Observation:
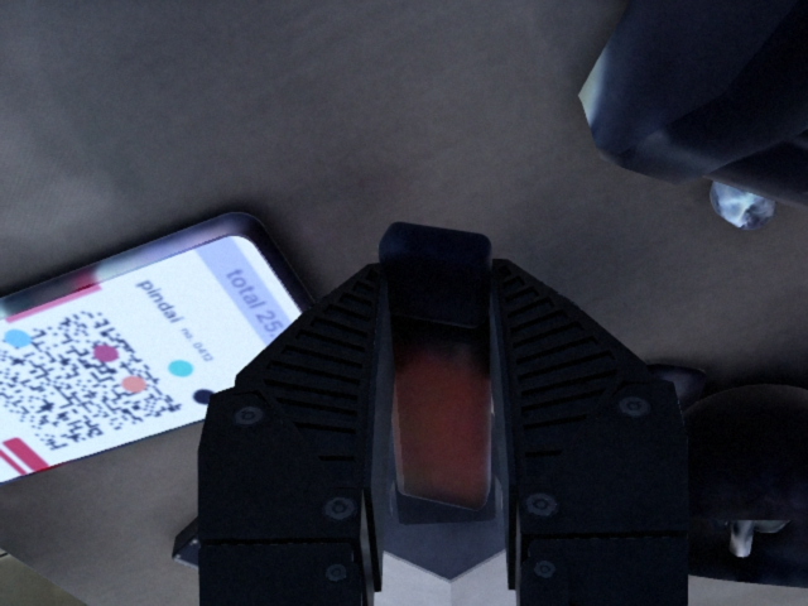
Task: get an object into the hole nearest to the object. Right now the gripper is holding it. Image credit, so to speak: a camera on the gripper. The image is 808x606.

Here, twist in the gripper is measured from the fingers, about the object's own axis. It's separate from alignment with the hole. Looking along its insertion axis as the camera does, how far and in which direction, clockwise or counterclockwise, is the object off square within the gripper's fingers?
It's 17° clockwise off square in the fingers.

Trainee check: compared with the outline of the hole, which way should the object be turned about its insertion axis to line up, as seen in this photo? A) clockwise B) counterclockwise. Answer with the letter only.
B

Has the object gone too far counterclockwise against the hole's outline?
No
